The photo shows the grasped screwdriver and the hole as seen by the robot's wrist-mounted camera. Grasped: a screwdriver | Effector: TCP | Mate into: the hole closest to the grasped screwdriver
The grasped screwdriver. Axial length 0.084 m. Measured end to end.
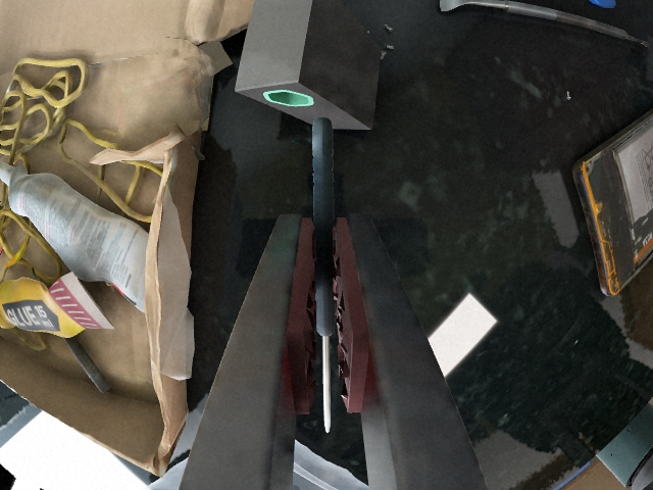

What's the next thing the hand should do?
Swing the screwdriver's tail end 8° left and 3° farther from the camera, pivoting on its leading end. Shift the screwdriver 0.0087 m left and 0.0043 m farther from the camera. Then push it straight in.
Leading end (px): (322, 118)
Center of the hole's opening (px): (288, 98)
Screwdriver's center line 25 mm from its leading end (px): (323, 224)
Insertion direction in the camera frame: [0.13, -0.98, -0.15]
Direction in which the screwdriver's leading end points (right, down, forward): [-0.01, -0.99, -0.12]
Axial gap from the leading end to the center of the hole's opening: 0.0052 m
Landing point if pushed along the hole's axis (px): (325, 98)
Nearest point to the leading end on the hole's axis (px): (285, 118)
